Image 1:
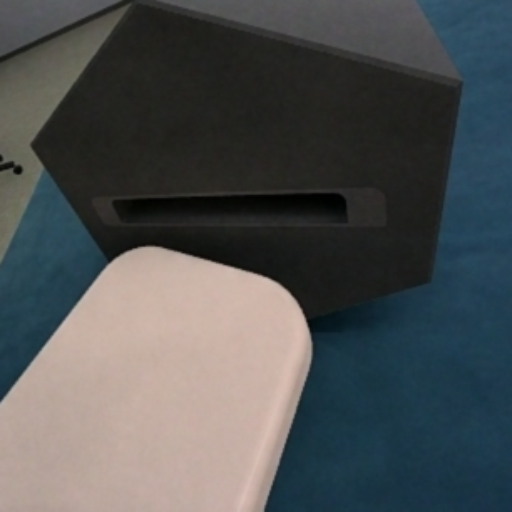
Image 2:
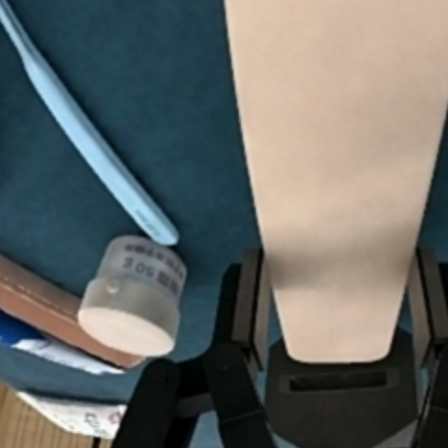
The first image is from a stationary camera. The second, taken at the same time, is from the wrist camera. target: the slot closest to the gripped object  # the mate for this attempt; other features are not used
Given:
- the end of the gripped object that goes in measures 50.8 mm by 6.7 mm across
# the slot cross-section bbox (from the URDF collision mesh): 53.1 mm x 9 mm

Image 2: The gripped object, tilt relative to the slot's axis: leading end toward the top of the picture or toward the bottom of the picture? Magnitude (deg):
1 degree up

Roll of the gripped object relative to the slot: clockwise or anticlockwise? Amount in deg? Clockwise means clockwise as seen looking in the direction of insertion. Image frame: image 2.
2 degrees anticlockwise

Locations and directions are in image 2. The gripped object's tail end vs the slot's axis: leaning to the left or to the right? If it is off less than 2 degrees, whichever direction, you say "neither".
Right

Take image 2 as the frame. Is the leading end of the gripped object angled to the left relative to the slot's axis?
Yes

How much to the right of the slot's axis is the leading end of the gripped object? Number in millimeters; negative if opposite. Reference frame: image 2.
2.1

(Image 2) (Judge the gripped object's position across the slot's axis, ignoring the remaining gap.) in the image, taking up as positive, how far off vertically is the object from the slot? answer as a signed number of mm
+11.2 mm

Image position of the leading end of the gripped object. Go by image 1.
(209, 264)

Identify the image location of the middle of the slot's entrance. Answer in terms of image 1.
(213, 210)

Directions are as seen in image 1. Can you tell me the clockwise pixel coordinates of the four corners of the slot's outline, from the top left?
(108, 199), (346, 190), (348, 223), (122, 223)

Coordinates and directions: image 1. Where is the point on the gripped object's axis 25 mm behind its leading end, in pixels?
(152, 362)

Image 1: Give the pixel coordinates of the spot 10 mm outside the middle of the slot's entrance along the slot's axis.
(204, 244)

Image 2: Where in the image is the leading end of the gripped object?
(338, 357)

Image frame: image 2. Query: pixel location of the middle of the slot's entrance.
(337, 382)

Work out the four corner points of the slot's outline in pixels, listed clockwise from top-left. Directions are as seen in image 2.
(289, 377), (386, 370), (387, 386), (288, 392)

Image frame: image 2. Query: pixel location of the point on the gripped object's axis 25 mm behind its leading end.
(338, 338)

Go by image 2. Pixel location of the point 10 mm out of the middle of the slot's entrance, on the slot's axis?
(331, 375)

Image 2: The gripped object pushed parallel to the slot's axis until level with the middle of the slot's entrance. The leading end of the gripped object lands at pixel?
(341, 362)

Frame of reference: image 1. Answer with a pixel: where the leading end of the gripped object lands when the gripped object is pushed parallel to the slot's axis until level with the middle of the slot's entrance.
(214, 241)
